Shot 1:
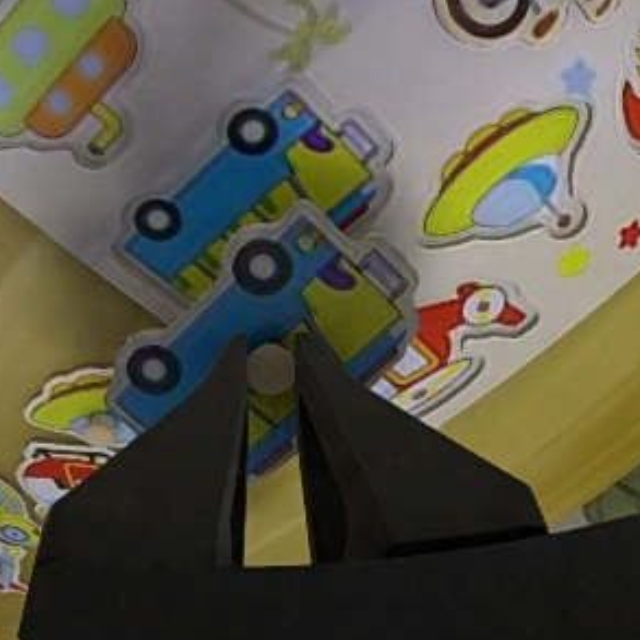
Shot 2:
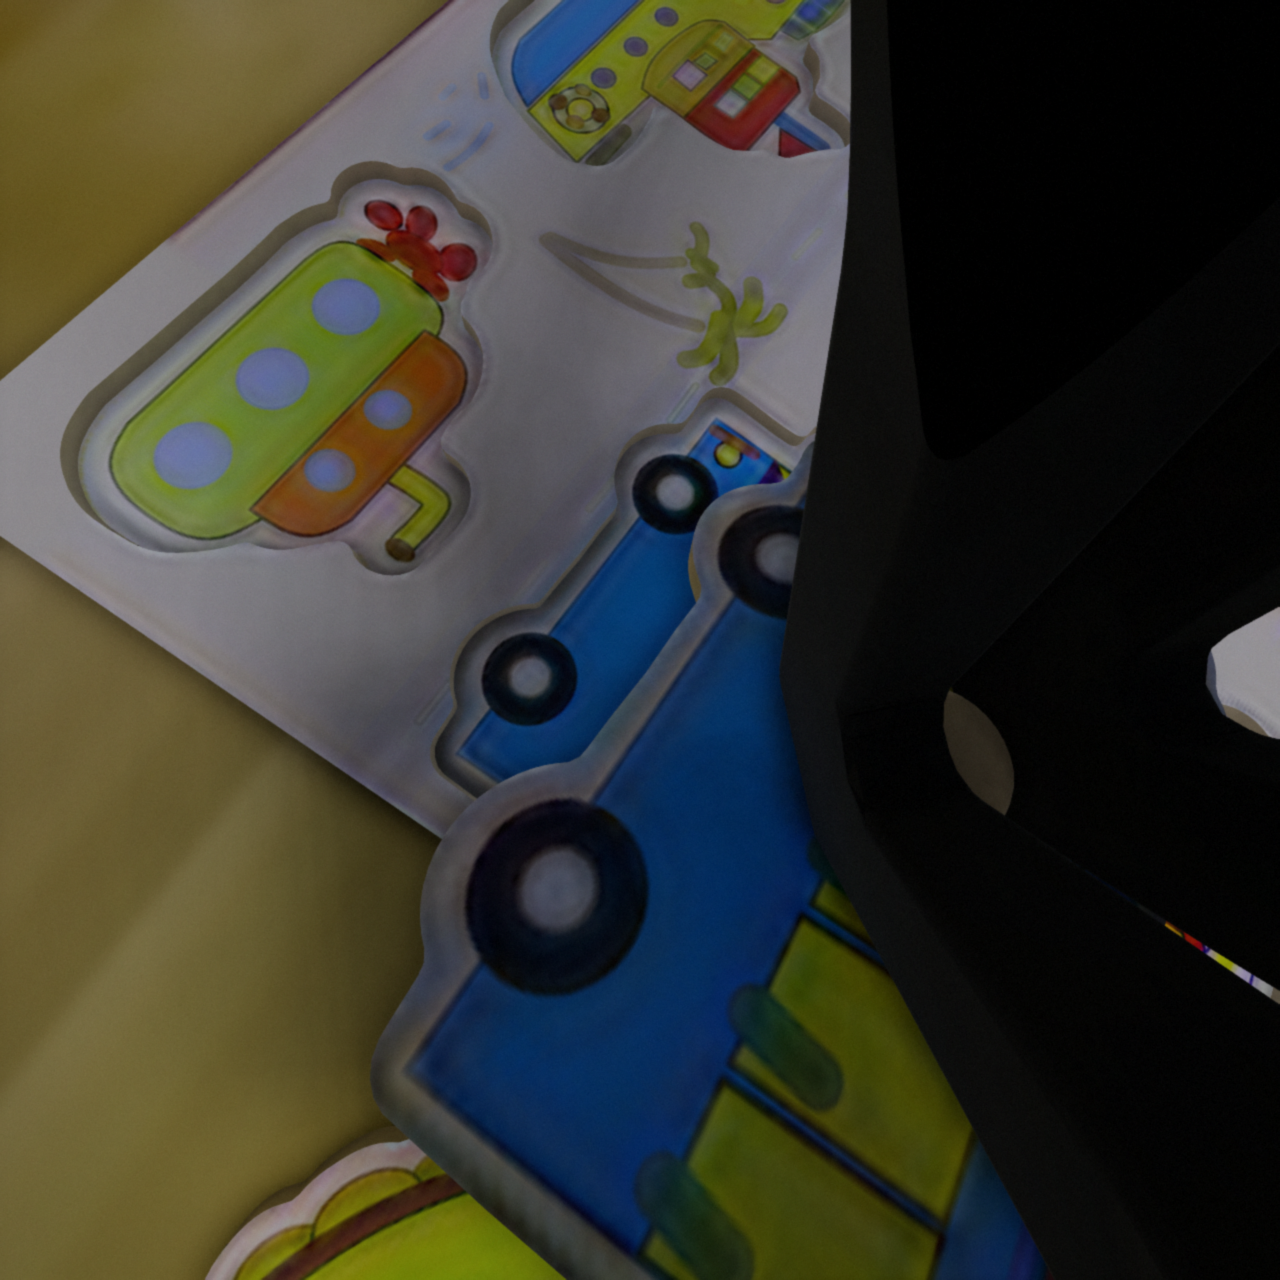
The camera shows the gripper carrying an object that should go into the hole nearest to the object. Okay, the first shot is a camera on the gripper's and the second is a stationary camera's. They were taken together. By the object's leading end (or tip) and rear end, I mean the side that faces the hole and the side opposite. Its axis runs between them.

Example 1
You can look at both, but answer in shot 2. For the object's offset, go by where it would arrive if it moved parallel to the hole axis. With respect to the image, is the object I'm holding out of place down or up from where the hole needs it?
down
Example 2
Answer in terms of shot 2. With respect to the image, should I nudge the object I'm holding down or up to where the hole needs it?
up
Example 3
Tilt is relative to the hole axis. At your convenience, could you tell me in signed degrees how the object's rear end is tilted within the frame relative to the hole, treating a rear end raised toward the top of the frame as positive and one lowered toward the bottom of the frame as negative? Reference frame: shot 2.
+16°
